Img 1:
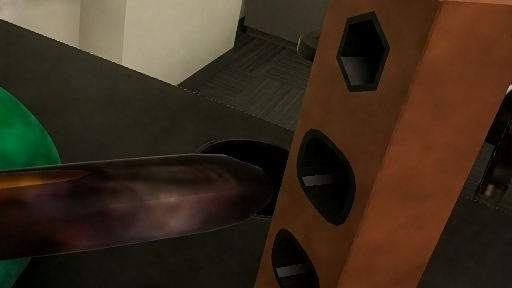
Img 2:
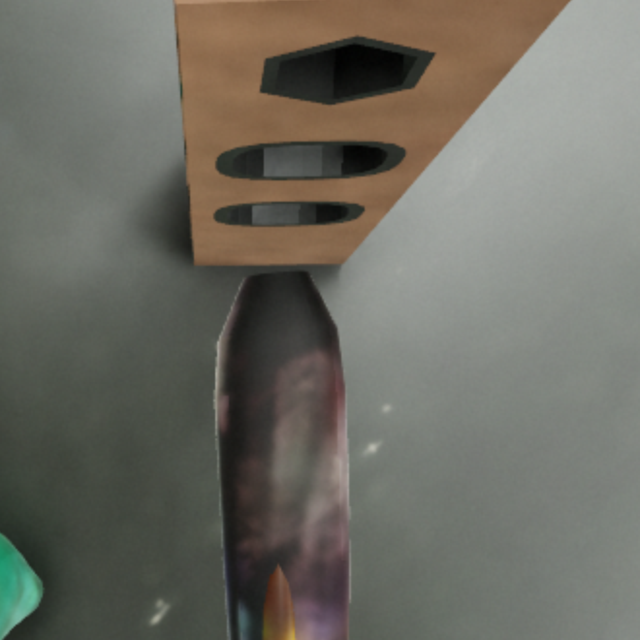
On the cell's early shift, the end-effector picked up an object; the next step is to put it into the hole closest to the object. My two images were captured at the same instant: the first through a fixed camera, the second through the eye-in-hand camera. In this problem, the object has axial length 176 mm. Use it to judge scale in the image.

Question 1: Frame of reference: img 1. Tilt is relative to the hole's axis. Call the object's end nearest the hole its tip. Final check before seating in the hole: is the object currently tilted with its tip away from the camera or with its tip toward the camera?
It is tilted with its tip 4.2° away from the camera.
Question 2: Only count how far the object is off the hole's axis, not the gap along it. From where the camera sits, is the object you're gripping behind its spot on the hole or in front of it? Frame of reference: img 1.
Behind
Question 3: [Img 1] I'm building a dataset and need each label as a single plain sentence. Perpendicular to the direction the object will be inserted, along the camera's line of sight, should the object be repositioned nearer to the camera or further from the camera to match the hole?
It should be repositioned nearer to the camera.
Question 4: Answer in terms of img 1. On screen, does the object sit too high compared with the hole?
No
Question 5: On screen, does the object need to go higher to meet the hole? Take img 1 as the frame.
Yes
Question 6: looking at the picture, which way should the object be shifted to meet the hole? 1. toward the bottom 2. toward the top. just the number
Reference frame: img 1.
2
